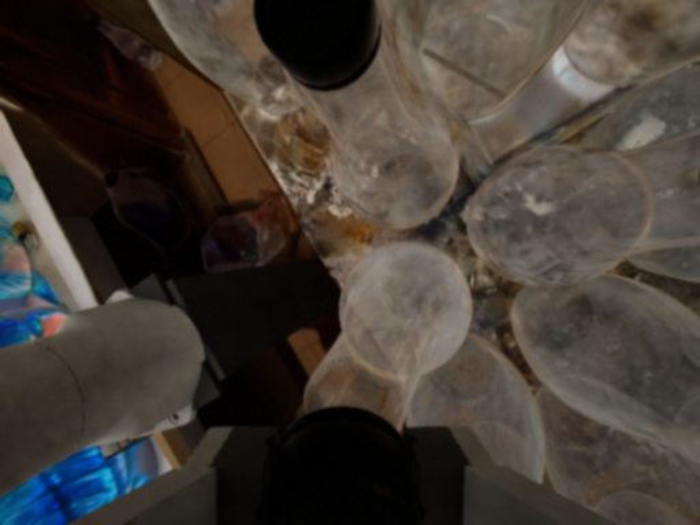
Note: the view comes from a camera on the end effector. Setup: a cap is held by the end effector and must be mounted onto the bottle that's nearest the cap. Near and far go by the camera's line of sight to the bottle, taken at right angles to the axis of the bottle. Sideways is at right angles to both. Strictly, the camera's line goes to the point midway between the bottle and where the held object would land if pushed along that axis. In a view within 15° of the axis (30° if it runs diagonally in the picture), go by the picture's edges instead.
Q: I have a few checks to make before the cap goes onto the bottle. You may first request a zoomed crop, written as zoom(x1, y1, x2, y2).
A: zoom(250, 305, 470, 525)
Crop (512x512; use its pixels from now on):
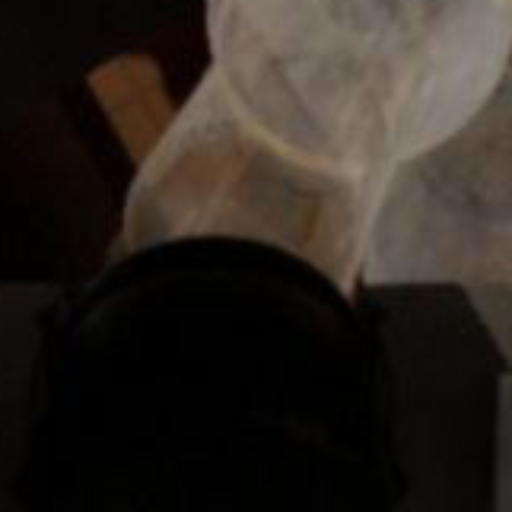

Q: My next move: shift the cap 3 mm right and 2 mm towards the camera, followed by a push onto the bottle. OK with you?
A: Not yet. That move goes the wrong way. Tilt the cap's tail end 19° left and 8° towards the camera, pivoting on its leading end. Shift the cap 3 mm left and 2 mm towards the camera. Then push it straight on.

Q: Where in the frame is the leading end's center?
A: [211, 357]

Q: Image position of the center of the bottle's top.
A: [210, 291]

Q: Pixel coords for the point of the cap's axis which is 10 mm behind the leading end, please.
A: [211, 452]

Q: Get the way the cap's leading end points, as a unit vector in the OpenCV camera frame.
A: [-0.02, -0.32, 0.95]

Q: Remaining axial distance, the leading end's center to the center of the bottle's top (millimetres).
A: 7 mm

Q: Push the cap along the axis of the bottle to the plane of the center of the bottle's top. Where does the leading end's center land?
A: [228, 318]
